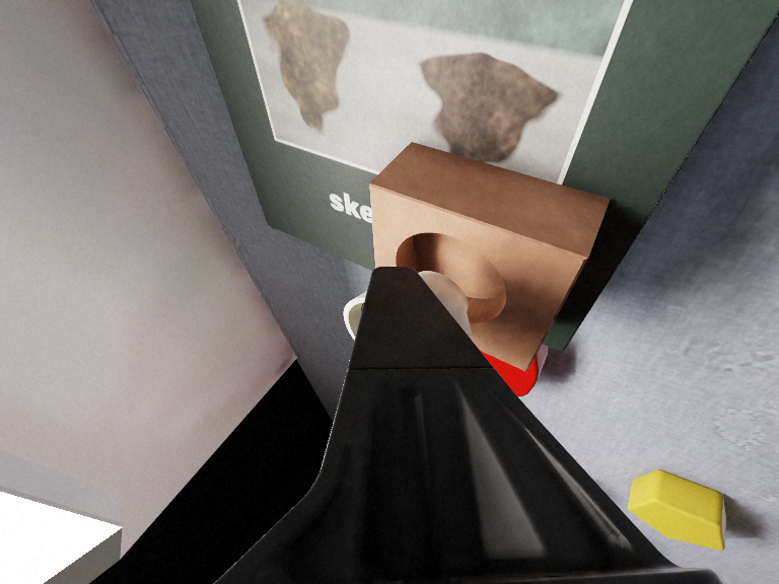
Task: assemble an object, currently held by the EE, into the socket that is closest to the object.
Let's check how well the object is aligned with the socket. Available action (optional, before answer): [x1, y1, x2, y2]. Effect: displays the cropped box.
[360, 220, 560, 420]
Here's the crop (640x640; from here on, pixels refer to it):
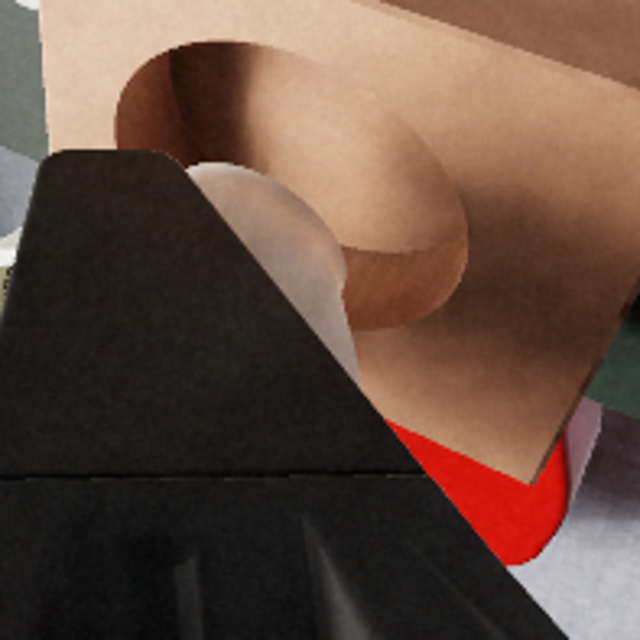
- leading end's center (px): (254, 239)
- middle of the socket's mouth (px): (280, 196)
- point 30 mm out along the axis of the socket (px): (134, 421)
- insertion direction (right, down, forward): [0.51, -0.68, 0.53]
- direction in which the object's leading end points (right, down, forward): [0.54, -0.67, 0.51]
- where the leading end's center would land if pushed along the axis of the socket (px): (274, 207)
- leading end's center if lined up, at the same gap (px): (259, 229)
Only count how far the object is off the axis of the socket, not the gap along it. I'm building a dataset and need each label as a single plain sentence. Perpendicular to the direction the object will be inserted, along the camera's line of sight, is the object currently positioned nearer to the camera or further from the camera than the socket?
It is positioned further from the camera.
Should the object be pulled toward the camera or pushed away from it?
pulled
